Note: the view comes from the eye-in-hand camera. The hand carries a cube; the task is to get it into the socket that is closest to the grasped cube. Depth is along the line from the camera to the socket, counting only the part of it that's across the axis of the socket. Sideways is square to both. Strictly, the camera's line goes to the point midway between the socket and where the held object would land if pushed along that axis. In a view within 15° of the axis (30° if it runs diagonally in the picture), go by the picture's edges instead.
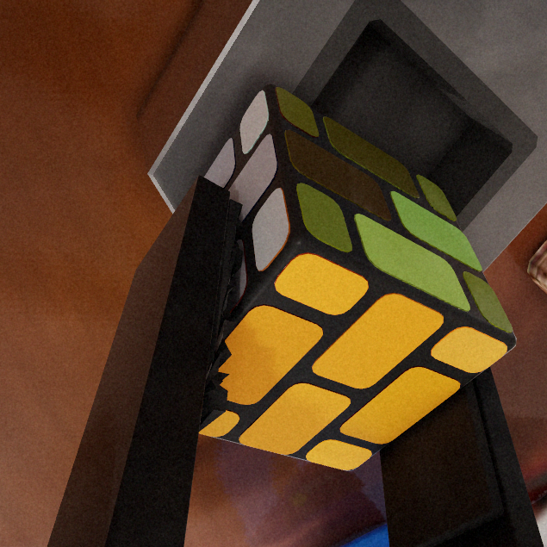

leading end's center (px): x=297, y=220
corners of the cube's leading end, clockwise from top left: x=266, y=75, x=444, y=187, x=319, y=318, x=154, y=251
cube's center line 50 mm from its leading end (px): x=329, y=374
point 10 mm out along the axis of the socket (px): x=395, y=195
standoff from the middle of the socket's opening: 7.0 mm
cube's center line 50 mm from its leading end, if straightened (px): x=369, y=337
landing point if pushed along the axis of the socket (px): x=290, y=208
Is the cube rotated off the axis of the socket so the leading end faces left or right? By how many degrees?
right, 13°
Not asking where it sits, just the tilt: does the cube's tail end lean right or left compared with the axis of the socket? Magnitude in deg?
left, 13°
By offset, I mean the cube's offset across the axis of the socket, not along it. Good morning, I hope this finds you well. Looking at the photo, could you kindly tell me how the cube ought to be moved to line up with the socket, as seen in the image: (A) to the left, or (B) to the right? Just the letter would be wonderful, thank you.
B
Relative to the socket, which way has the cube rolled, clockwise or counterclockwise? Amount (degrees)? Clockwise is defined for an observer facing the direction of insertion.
counterclockwise, 5°
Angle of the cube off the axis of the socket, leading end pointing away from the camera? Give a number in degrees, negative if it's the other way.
-3
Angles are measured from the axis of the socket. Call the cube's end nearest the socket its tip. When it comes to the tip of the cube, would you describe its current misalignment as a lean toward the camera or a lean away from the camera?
Toward
